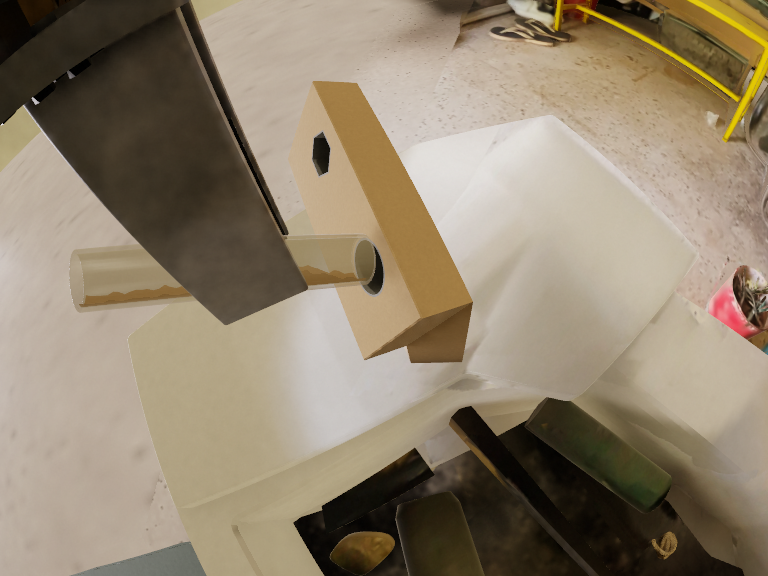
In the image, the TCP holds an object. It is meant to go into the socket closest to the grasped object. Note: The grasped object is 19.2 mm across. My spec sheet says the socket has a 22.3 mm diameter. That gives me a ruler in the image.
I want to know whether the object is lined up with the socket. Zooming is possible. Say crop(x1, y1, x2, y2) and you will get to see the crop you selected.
crop(290, 140, 480, 330)
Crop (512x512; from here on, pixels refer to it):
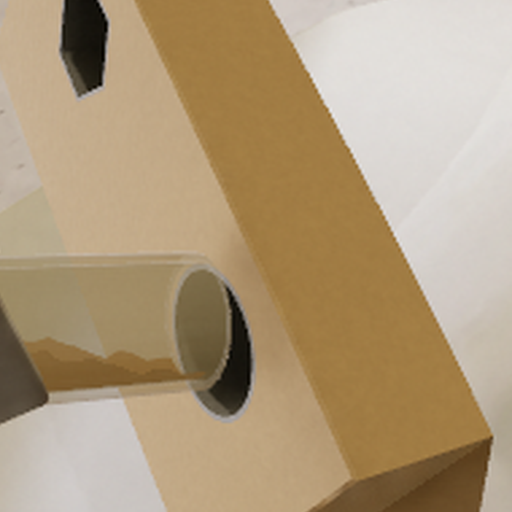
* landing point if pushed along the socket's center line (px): (235, 313)
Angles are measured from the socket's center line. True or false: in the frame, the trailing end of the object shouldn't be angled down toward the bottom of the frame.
False
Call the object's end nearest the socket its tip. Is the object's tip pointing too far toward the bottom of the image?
Yes
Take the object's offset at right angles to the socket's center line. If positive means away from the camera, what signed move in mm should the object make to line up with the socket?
+8.9 mm
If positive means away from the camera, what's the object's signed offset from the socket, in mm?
-8.9 mm
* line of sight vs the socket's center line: 61.5°
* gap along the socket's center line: 6.4 mm
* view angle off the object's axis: 61.1°
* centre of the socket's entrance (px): (211, 343)
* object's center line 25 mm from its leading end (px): (24, 331)
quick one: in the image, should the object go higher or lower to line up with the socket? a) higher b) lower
b
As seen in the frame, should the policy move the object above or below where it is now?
Below
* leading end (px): (196, 321)
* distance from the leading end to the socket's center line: 9.6 mm
